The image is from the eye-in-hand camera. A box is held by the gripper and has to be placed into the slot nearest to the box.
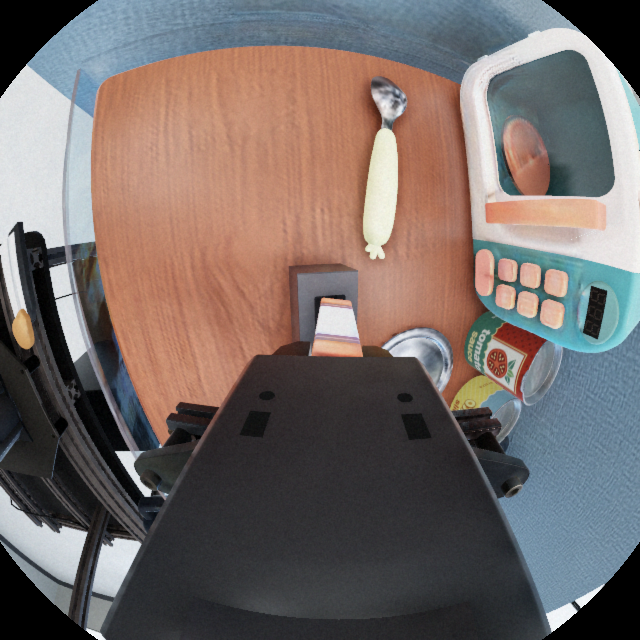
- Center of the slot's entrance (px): [330, 335]
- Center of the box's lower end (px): [331, 337]
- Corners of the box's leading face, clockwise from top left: [321, 296], [351, 300], [340, 373], [313, 370]
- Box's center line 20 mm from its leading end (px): [331, 352]
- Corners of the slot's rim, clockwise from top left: [314, 296], [345, 294], [344, 369], [316, 373]
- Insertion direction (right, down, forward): [-0.24, -0.32, 0.92]
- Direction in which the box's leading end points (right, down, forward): [0.05, -0.33, 0.94]
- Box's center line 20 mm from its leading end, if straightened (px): [342, 351]
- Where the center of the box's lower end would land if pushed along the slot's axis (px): [329, 335]
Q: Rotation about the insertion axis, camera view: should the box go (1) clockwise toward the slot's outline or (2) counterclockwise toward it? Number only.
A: 2
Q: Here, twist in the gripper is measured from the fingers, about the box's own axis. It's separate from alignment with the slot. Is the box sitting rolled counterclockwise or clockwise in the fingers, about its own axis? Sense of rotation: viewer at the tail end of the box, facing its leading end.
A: Clockwise
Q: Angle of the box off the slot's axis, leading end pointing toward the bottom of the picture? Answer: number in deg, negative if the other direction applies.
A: 0
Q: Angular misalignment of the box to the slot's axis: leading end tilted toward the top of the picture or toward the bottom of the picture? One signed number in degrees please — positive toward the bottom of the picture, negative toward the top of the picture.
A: 0
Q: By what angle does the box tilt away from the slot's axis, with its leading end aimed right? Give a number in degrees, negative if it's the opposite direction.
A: 17
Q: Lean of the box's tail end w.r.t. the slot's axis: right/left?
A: Left
